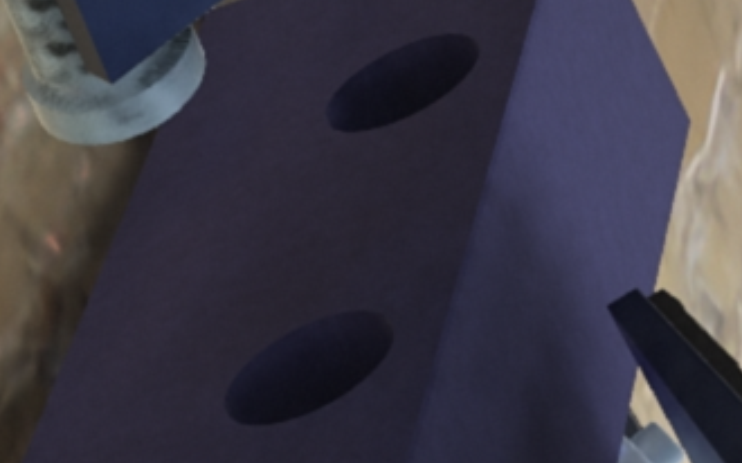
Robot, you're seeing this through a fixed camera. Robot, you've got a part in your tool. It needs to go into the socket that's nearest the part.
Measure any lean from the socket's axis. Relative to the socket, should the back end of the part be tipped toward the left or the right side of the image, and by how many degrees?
Toward the left side, 4 degrees

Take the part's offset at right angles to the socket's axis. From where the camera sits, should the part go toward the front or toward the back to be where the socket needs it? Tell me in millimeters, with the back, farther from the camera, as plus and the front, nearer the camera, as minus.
-7.1 mm

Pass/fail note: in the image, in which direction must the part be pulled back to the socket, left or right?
Right

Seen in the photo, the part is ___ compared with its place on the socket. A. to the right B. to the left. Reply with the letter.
B

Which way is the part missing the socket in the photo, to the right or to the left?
It's missing it to the left.

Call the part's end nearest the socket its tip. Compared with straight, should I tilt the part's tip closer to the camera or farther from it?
Closer to the camera.
